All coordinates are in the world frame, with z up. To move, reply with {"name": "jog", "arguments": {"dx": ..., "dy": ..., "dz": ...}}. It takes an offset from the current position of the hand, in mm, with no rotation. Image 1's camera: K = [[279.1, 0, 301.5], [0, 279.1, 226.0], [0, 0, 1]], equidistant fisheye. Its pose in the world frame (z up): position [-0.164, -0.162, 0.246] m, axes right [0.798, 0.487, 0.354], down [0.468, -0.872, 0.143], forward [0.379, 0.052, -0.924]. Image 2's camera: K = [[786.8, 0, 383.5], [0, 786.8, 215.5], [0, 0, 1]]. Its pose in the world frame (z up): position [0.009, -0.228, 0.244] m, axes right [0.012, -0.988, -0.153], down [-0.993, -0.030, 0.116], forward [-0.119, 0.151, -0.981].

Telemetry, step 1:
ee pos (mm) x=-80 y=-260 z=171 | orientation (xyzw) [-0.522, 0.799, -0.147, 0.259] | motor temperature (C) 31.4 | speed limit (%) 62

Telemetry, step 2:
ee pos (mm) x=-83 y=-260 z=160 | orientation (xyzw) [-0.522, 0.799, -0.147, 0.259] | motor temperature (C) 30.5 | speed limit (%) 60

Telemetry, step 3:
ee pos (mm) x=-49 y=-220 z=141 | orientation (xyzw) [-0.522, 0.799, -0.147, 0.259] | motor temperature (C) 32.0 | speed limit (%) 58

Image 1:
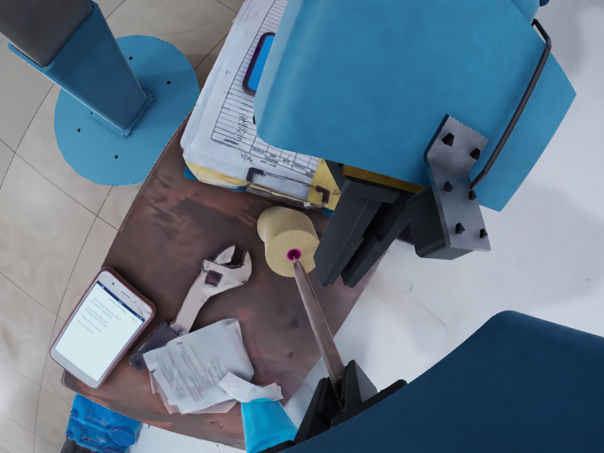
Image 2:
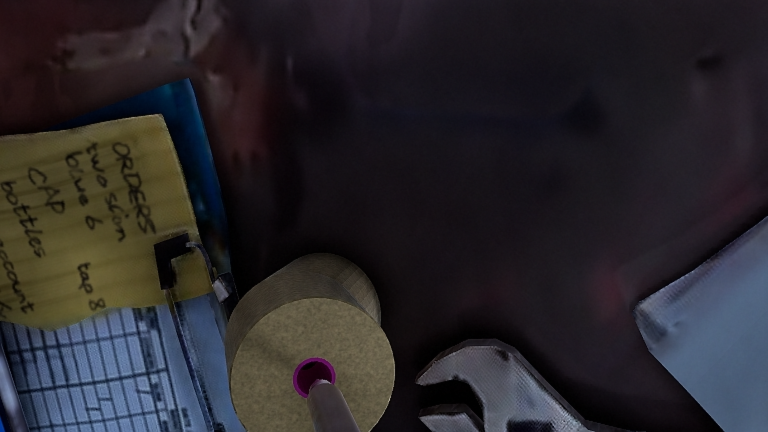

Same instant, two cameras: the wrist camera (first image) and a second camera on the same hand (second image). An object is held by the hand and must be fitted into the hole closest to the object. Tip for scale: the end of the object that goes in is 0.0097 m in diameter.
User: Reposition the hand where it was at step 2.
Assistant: {"name": "jog", "arguments": {"dx": -34, "dy": -40, "dz": 19}}
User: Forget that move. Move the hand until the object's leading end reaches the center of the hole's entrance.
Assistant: {"name": "jog", "arguments": {"dx": 0, "dy": 1, "dz": -2}}
